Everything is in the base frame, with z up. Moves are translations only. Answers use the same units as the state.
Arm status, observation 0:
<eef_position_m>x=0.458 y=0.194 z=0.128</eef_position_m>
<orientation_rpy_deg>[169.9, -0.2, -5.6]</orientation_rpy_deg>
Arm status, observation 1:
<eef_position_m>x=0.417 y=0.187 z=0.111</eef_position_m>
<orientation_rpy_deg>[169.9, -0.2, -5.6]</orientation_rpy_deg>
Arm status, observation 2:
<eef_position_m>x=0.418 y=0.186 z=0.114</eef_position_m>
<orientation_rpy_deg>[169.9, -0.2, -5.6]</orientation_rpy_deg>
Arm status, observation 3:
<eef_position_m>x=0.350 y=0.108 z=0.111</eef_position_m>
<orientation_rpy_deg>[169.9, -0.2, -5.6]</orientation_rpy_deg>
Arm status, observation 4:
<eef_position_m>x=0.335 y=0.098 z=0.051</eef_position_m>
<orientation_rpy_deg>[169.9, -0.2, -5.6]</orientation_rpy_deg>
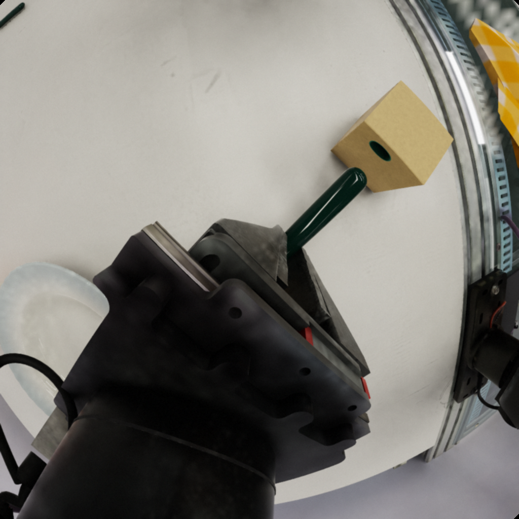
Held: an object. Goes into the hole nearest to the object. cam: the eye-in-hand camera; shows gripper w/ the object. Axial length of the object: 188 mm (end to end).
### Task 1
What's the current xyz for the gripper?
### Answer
x=0.335 y=0.098 z=0.051
